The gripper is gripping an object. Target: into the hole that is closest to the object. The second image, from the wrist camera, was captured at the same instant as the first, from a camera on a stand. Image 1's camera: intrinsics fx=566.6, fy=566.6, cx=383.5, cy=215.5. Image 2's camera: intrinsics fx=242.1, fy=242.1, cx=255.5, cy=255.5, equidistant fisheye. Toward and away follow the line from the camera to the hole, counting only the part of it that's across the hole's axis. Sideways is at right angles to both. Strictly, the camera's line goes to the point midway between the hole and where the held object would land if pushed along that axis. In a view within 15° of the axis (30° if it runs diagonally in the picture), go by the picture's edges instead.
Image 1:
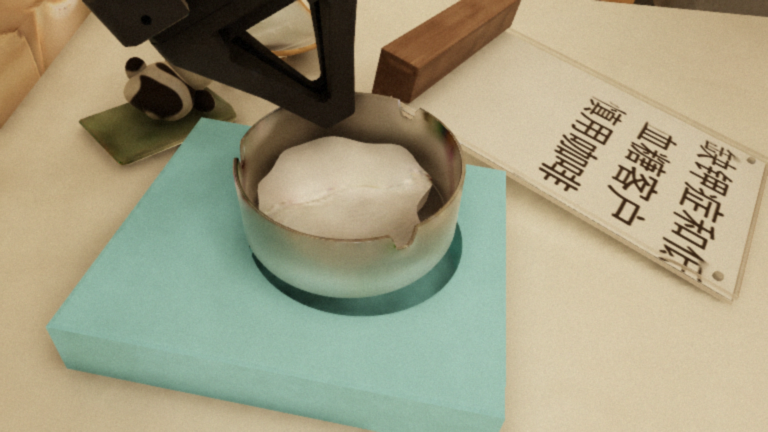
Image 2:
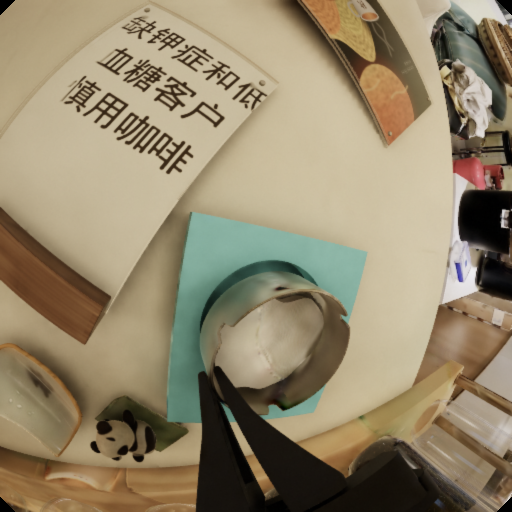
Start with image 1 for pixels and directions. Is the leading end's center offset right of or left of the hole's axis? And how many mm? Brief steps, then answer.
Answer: Leading end at (351, 215), hole at (357, 230)
Gap along the axis ≈ 5.0 mm
Pushed straight in, it lands at (350, 224)
Its miss has a component of 7.2 px left
Scale that way ≈ 2.53 px/mm
Offset = 7.2 / 2.53 = 2.8 mm
=> 2.8 mm left

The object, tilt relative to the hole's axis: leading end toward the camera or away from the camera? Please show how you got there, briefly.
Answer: Leading end at (351, 215)
30 mm back along its center line: (350, 156)
If it were straight, that would be at (356, 154)
The difference has a component of 2.6 px toward the camera
At about 1.7 px/mm, that's 2.6 / 1.7 = 1.5 mm
Its back end leans asin(1.5 / 30) = 3° that way, so its leading end points away from the camera
=> Away

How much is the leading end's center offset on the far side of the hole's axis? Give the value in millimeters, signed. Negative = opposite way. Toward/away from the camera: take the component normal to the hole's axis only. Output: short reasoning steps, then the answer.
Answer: Image 1: leading end at (351, 215), hole at (357, 230)
Image 2: leading end at (265, 333), hole at (267, 325)
Let g be the gap along the axis, d the offset away from image 1's camera, and s the offset to the right in image 1
s ≈ -2.8 mm
In image 1 it looks 5.3 mm out along the axis: 0.72 g + 0.7 d + 0.01 s = 5.3
In image 2 it looks 3.2 mm out along the axis: 0.56 g - 0.54 d - 0.63 s = 3.2
Solving: g = 5.0 mm, d = 2.5 mm
=> 2.5
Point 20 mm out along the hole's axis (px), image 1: (360, 191)
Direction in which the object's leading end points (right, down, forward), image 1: [-0.04, 0.70, 0.72]
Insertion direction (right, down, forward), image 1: [-0.10, 0.73, 0.68]
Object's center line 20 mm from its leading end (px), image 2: (280, 351)
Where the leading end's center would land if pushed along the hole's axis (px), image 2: (263, 330)
